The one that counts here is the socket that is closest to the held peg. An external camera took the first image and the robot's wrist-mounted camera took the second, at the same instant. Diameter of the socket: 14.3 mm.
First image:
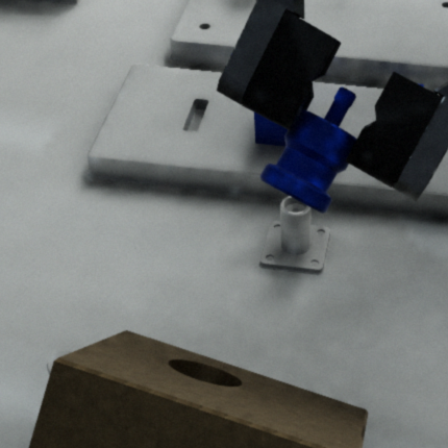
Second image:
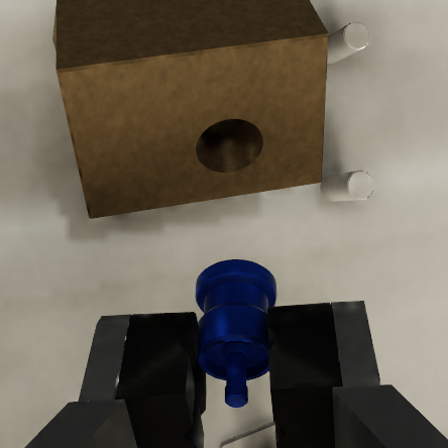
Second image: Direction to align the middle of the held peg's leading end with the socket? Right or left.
right
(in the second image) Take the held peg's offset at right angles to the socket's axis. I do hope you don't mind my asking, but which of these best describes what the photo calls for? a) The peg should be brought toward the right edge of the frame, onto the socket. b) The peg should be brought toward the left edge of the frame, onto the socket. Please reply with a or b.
a
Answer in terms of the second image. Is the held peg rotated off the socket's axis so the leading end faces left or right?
right
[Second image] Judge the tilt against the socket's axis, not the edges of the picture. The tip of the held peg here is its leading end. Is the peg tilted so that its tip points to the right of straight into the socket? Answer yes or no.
yes
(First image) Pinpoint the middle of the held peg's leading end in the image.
(291, 196)
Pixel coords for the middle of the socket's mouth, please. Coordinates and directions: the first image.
(205, 372)
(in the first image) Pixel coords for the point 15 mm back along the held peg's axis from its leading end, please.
(331, 123)
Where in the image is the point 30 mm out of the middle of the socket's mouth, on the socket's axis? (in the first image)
(252, 219)
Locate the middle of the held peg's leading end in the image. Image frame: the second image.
(236, 284)
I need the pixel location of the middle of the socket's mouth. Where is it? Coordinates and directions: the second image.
(229, 146)
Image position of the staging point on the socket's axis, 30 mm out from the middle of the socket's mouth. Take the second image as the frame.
(260, 251)
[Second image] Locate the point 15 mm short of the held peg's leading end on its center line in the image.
(236, 362)
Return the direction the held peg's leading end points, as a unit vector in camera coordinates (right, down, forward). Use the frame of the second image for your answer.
[0.00, -0.63, 0.77]
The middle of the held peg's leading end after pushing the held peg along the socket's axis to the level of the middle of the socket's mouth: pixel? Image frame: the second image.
(203, 151)
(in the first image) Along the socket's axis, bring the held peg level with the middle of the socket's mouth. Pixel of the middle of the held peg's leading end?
(233, 382)
